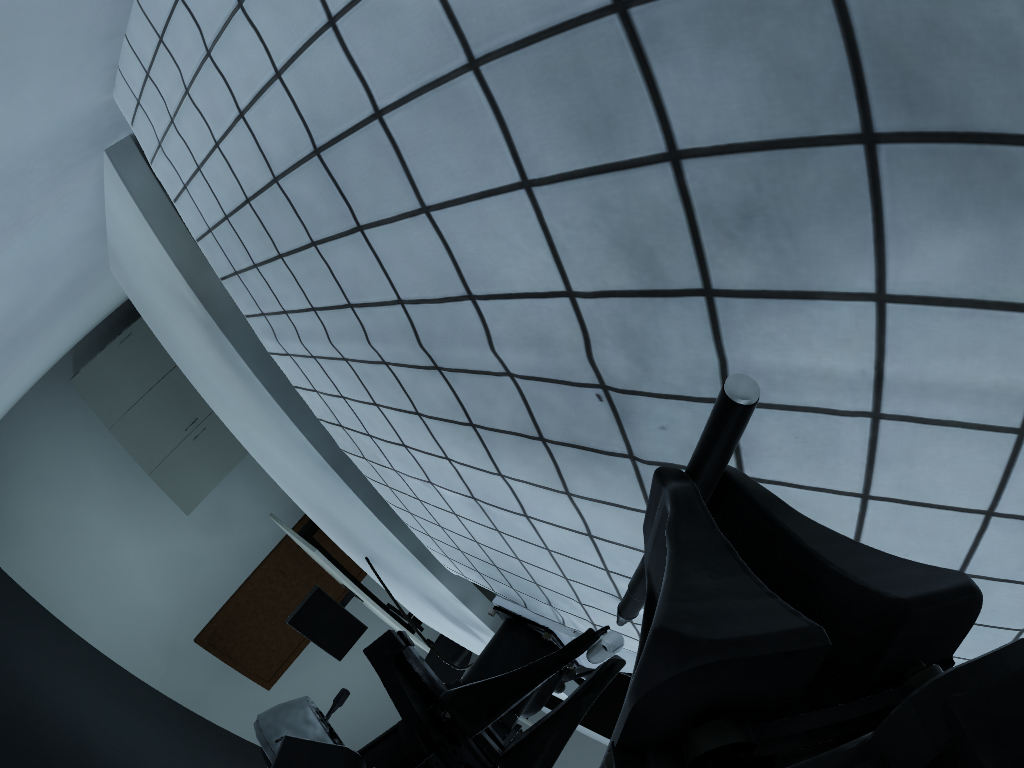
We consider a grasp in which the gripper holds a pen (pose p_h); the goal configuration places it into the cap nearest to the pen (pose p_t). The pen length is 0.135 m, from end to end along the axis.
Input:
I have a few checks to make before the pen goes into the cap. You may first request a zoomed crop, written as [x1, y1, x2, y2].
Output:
[550, 560, 650, 660]
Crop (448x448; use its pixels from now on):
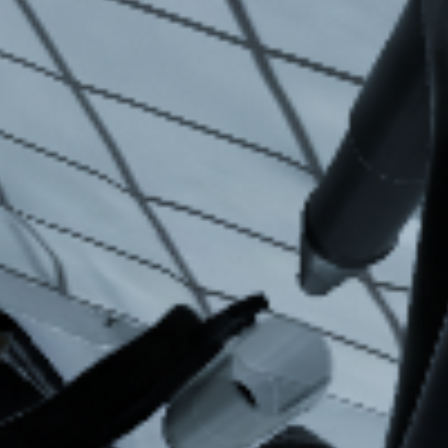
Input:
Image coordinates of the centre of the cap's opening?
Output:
[281, 366]
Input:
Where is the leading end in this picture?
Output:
[316, 280]
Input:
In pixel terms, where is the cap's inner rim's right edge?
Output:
[329, 363]
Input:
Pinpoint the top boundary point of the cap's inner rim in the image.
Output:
[278, 319]
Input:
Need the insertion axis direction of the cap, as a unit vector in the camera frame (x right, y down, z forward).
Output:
[-0.02, 0.62, 0.79]
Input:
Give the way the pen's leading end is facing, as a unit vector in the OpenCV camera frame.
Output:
[-0.01, 0.71, 0.70]
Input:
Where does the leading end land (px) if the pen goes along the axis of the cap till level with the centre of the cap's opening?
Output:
[306, 289]
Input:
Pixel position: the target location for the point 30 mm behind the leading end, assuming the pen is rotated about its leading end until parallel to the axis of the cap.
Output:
[396, 205]
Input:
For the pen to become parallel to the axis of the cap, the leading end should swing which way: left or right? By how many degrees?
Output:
0°
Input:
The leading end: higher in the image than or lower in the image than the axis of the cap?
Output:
Higher
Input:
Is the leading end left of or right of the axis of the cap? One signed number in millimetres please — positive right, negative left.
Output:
2.8
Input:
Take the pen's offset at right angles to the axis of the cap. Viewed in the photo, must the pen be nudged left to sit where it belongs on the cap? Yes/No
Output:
Yes
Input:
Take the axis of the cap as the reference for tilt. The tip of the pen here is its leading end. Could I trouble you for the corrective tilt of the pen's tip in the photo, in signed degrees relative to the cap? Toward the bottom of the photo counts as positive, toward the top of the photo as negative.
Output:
-7°
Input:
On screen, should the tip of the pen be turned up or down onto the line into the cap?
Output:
up
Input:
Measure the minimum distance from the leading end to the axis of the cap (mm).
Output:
7.8 mm
